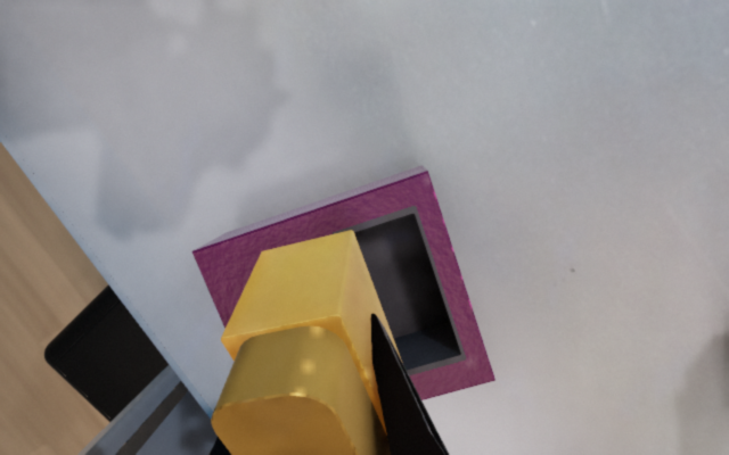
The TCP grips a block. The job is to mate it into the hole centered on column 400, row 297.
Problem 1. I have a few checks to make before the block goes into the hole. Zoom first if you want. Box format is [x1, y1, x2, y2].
[150, 35, 570, 455]
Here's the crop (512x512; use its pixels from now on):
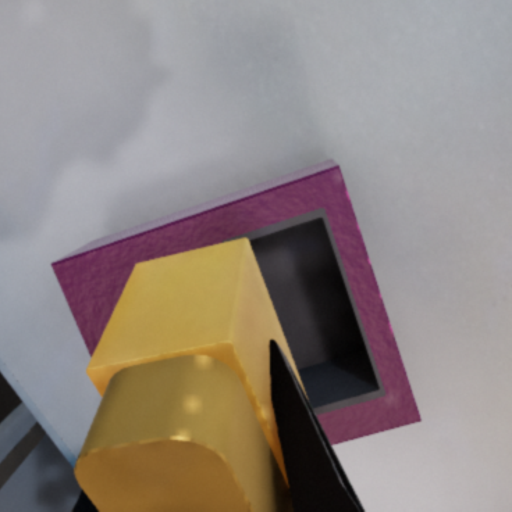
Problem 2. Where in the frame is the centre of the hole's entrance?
(305, 319)
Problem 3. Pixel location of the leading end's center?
(229, 340)
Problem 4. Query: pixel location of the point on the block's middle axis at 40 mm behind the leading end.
(209, 466)
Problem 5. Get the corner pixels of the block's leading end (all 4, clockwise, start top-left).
(134, 263), (247, 236), (310, 406), (215, 422)
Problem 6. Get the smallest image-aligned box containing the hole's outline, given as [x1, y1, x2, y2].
[227, 216, 380, 415]
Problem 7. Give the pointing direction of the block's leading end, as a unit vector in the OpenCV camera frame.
[0.06, -0.51, 0.86]
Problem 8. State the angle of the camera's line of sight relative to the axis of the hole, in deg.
21°
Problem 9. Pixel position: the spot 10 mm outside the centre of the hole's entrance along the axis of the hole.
(305, 330)
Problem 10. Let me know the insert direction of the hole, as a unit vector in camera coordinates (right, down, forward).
[0.07, -0.20, 0.98]
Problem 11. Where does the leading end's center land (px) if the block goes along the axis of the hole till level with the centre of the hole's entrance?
(241, 302)
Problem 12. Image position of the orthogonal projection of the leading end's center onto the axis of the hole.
(306, 361)
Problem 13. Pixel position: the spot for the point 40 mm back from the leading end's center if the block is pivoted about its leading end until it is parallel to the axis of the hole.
(204, 416)
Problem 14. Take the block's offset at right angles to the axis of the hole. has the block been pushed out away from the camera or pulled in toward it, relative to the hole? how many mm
pulled in toward the camera, 2.9 mm
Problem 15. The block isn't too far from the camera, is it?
No, it isn't.
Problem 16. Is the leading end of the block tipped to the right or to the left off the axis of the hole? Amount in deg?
Left, 3°
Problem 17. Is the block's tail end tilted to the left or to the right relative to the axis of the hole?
Right
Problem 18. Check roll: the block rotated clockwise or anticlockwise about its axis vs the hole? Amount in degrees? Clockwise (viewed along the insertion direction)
Clockwise, 3°
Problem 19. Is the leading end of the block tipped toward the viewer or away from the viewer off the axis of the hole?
Toward
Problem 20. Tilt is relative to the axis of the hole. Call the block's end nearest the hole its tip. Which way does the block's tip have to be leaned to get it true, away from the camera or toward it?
Away
